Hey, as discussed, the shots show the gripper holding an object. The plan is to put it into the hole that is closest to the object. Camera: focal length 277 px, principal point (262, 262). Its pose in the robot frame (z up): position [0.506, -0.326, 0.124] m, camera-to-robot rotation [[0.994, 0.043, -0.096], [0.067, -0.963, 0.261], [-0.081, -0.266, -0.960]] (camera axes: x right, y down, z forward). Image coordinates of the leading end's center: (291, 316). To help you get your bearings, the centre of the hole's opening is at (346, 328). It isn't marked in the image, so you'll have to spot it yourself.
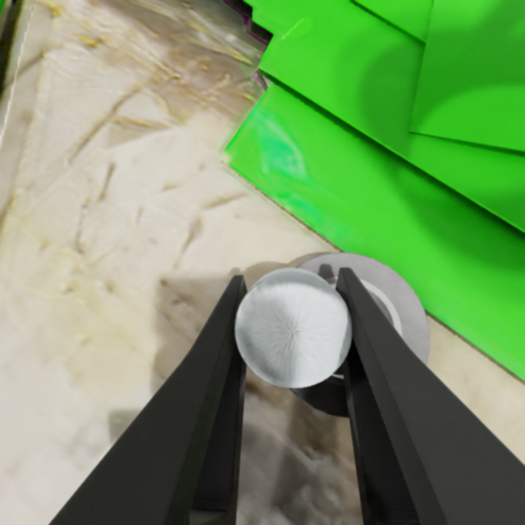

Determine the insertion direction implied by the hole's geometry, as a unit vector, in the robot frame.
[0.00, 0.00, -1.00]

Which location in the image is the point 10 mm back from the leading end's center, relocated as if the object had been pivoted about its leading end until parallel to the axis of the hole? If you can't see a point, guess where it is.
(291, 314)

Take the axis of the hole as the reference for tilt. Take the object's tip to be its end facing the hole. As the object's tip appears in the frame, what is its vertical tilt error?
Tip tilted up

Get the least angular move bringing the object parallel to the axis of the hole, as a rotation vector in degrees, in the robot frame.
[-17, -1, 0]

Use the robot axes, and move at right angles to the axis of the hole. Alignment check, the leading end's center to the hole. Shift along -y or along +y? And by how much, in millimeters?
-y, 2 mm

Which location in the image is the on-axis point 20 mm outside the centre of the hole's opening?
(361, 326)

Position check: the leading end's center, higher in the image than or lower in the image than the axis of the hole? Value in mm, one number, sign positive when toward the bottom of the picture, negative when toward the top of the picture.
-3

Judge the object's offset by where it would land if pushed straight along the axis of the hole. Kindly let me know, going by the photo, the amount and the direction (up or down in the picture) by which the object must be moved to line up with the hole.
Down, 3 mm

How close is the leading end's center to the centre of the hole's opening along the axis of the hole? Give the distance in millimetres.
Hard to tell when looking along the axis: about 3 to 15 mm. A side view would settle it.

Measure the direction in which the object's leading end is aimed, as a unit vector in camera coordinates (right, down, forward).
[0.08, -0.02, 1.00]

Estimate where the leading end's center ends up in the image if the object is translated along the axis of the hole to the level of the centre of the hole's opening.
(290, 319)

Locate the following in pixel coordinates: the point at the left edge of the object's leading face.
(242, 317)
